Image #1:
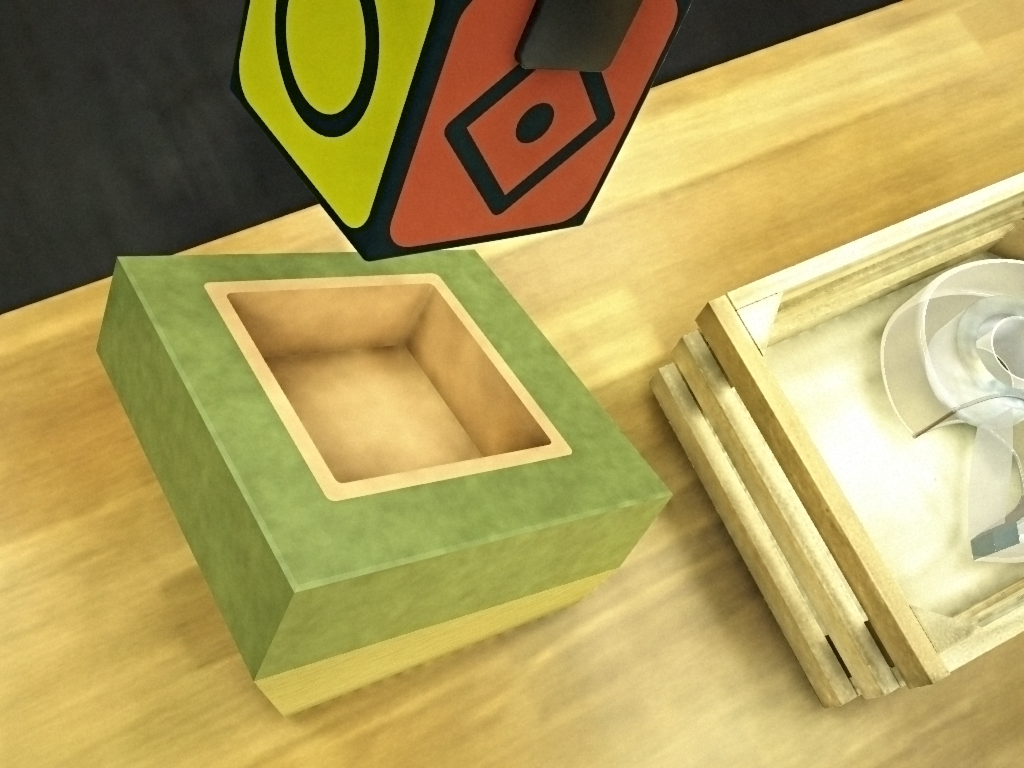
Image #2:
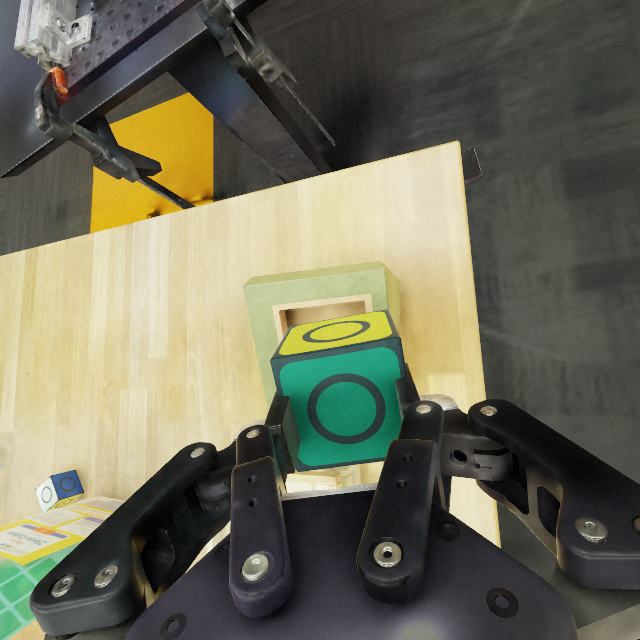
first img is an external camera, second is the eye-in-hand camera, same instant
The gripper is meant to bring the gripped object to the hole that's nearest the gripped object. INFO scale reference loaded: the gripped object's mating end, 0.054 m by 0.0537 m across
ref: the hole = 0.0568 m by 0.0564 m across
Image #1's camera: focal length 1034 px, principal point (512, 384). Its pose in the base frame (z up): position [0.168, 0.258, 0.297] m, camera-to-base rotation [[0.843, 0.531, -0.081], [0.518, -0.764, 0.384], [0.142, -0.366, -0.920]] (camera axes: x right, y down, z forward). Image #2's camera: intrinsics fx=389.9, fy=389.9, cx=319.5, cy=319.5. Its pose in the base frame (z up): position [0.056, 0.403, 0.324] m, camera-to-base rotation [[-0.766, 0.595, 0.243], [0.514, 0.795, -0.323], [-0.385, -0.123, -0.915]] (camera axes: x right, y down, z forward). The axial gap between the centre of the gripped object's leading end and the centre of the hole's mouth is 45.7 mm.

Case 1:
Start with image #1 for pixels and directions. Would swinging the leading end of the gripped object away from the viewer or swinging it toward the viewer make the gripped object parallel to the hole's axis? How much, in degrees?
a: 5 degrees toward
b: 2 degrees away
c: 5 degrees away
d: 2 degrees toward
a
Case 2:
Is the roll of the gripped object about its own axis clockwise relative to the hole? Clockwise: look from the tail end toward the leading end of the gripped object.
No
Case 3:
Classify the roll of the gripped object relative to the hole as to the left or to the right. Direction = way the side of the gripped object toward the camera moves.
Right
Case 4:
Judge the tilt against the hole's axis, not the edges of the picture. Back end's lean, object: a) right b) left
b
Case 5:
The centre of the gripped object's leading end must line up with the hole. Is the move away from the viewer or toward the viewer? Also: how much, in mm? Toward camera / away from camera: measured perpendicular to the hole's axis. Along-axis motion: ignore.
Toward, 5.5 mm
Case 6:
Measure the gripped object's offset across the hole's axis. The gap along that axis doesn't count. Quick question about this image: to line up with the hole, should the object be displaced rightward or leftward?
It should be displaced rightward.
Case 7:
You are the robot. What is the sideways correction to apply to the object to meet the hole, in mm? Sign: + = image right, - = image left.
+13.9 mm
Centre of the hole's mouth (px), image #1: (392, 369)
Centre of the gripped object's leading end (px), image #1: (409, 160)
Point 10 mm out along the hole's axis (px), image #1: (407, 336)
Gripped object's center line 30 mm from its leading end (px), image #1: (453, 22)
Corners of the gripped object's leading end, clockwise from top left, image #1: (225, 88), (442, 79), (585, 228), (364, 266)
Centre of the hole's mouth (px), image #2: (327, 345)
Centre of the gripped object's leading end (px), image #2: (347, 363)
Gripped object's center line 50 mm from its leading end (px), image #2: (345, 404)
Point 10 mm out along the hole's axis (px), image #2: (326, 351)
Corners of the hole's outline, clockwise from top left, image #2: (278, 310), (365, 300), (374, 379), (292, 387)
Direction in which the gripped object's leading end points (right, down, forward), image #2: [0.09, -0.23, 0.97]
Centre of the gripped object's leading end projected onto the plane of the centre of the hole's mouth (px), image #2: (346, 334)
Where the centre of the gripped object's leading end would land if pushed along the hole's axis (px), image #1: (339, 331)
